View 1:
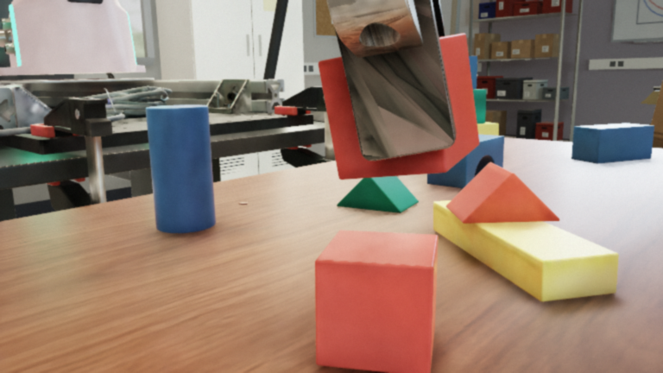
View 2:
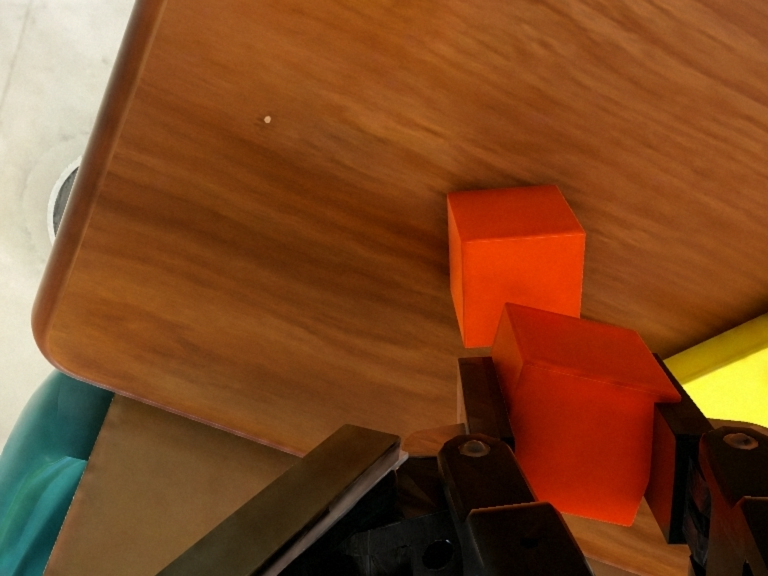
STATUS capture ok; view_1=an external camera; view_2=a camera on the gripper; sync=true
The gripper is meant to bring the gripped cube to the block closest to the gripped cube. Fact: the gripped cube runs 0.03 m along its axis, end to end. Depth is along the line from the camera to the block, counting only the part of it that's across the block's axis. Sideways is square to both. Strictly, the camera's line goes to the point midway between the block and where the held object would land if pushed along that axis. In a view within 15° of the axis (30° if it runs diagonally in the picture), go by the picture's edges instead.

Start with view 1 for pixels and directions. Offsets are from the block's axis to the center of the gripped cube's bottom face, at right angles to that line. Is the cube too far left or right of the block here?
right

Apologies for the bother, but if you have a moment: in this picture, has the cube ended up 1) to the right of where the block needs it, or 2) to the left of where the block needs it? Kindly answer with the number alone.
1

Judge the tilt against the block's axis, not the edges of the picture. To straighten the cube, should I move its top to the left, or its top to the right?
Top to the right

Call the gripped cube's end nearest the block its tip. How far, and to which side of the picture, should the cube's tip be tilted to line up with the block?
9.6° to the left

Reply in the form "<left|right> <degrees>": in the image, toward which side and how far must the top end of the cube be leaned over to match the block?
right 9.6

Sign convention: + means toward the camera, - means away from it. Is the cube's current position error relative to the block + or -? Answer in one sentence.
The error is -.

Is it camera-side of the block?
No.

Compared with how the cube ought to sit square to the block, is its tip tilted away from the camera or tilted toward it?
Away from the camera

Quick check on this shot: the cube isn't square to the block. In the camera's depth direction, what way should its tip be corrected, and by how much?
Toward the camera, 2.2°
